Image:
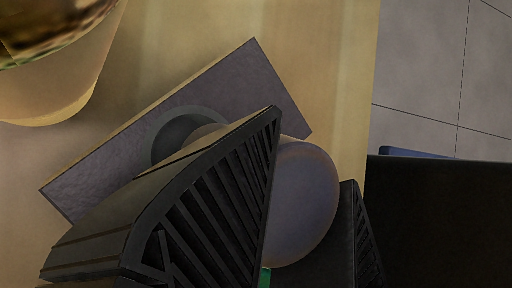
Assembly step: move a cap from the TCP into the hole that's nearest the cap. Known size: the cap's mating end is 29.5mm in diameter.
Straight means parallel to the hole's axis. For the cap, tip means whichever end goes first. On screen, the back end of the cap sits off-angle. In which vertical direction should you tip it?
Up
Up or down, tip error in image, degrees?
Up 12°
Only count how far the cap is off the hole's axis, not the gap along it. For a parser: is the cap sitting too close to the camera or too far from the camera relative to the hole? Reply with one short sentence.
It is too far from the camera.
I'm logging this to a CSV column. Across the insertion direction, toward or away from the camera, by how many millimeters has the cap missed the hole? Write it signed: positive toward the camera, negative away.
-2.6
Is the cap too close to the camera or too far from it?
Too far
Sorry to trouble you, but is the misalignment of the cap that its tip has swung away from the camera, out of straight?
No
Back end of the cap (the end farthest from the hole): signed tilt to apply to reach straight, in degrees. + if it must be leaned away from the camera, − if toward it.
-7°
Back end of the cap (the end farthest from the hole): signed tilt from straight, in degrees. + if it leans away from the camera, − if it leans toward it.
7°
